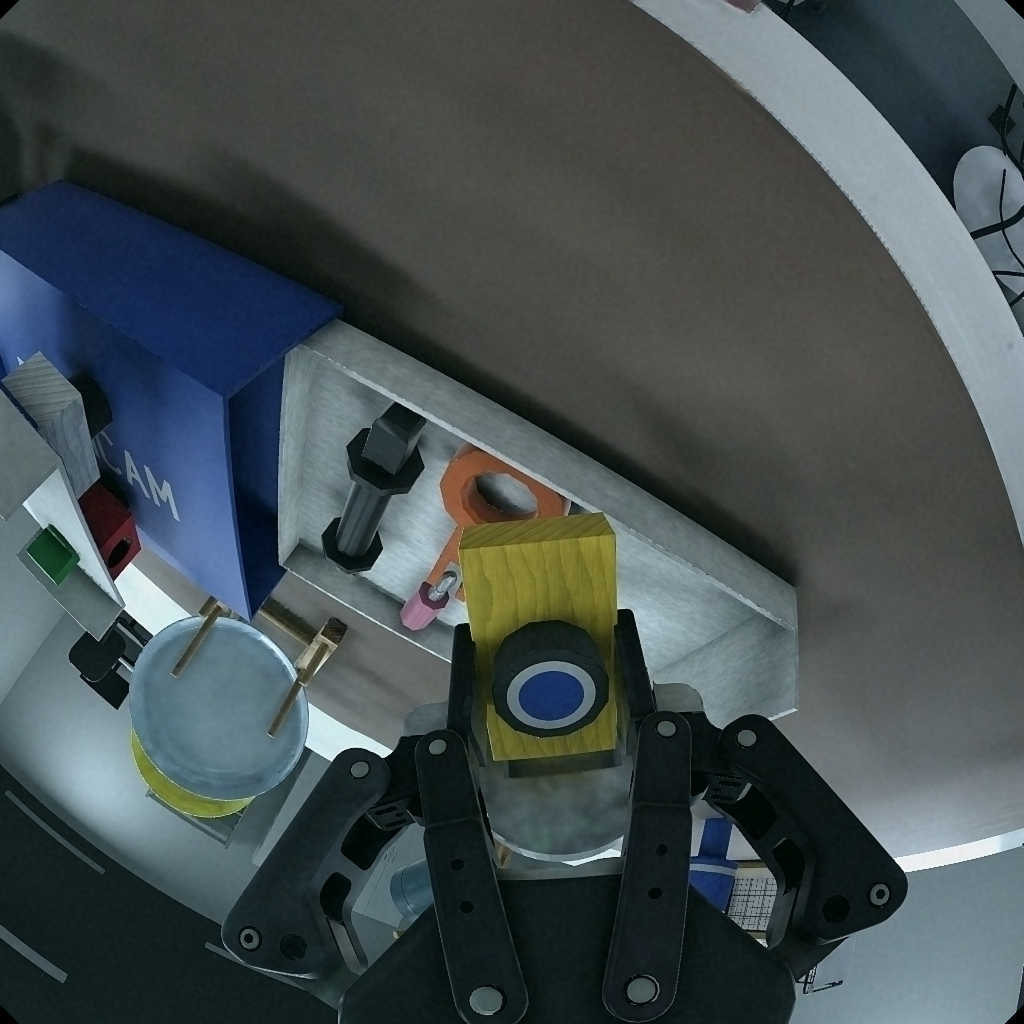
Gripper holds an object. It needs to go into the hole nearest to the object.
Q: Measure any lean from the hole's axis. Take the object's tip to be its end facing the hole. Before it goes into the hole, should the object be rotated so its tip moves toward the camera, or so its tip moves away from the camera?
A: It should be rotated so its tip moves away from the camera.
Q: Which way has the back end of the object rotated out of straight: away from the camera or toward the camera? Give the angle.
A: Away from the camera, 25°
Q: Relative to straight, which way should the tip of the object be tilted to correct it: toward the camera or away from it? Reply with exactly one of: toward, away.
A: away
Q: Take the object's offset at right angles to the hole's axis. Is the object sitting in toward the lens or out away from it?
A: out
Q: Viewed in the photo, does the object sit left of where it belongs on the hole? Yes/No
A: Yes
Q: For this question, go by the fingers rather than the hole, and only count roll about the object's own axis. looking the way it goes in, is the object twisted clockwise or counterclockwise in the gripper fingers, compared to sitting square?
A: counterclockwise
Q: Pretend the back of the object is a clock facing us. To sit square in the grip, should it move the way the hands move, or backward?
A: It should move the way the hands move, 2°.
